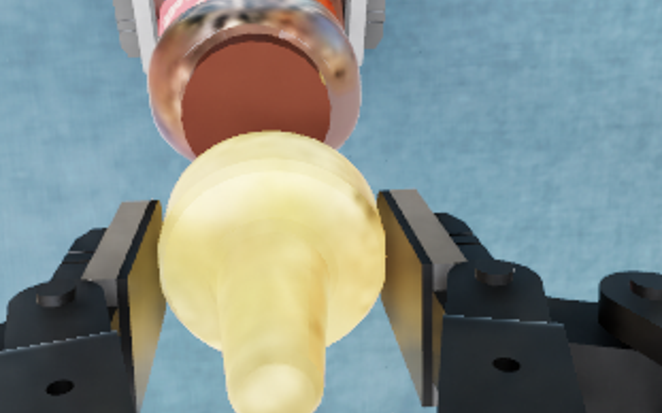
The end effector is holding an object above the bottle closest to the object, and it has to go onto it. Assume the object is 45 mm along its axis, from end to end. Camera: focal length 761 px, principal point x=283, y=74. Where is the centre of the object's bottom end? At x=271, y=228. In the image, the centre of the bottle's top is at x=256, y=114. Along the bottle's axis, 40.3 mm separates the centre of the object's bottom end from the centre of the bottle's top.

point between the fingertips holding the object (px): x=272, y=255
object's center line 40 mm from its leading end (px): x=276, y=361
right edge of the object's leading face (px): x=377, y=222
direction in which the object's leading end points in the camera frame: [-0.03, -0.29, 0.96]
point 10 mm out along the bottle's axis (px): x=256, y=128
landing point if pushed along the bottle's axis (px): x=265, y=152
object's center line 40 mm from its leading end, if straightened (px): x=280, y=356
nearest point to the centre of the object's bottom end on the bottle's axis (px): x=259, y=182
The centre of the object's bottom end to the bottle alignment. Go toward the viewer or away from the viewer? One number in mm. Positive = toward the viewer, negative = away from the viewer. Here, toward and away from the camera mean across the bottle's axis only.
10
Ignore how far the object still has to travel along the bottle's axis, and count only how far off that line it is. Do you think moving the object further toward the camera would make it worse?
No
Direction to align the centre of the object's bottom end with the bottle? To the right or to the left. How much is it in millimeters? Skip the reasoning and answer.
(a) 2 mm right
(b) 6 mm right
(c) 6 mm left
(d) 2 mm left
d
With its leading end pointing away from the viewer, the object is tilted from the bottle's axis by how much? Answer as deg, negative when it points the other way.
-1.3
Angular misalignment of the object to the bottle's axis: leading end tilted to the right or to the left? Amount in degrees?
right, 1.0°
